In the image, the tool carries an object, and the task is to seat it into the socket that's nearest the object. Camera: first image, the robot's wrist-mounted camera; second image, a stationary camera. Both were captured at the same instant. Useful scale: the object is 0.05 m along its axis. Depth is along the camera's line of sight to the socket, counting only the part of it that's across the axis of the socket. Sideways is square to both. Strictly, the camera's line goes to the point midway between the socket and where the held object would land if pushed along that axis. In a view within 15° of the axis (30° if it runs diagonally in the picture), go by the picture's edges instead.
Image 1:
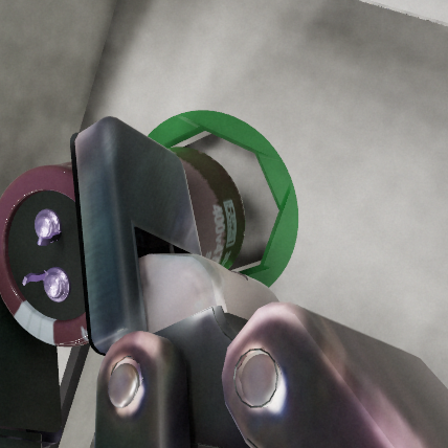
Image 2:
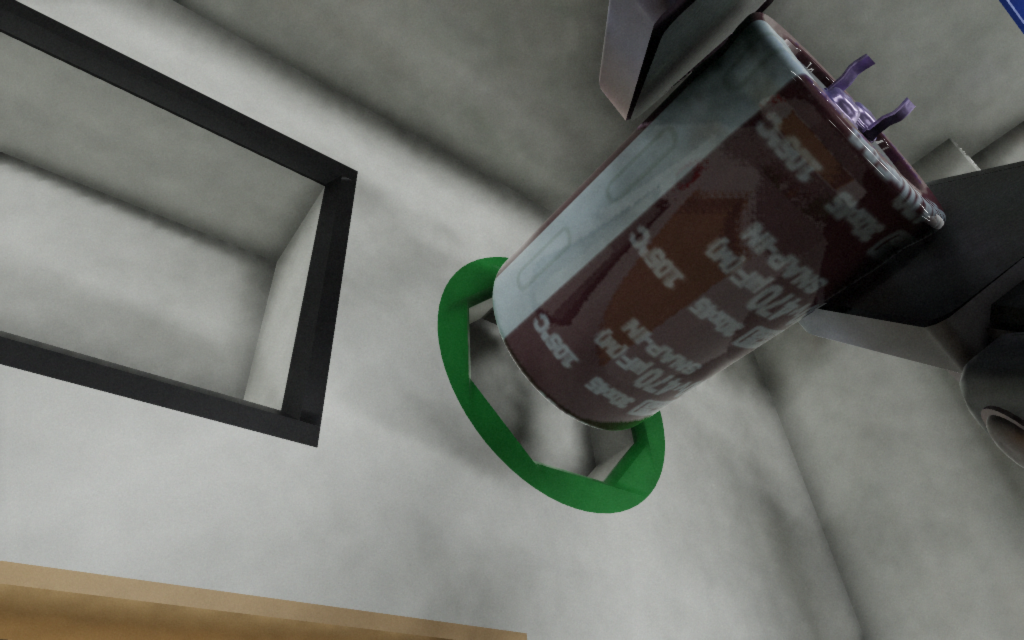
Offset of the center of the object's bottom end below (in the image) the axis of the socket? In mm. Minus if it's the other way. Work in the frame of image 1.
0

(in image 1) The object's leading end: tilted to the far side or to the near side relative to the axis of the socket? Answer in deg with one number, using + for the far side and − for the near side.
0

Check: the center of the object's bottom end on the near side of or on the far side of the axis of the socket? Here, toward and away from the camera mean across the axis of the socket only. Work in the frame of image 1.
Far side

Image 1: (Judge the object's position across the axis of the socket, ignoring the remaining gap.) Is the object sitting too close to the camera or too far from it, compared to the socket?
Too far

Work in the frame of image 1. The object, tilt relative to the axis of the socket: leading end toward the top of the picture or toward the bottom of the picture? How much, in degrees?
Down, 1 degree
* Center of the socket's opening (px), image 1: (205, 206)
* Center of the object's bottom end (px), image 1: (185, 214)
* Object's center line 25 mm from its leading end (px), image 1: (121, 233)
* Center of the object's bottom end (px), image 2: (570, 342)
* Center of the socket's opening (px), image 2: (560, 372)
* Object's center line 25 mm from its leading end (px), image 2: (701, 235)
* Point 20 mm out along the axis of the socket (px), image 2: (656, 297)
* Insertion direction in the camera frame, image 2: [-0.60, 0.55, 0.59]
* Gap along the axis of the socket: 5 mm
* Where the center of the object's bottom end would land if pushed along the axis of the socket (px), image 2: (549, 359)
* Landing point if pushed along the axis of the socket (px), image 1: (196, 210)
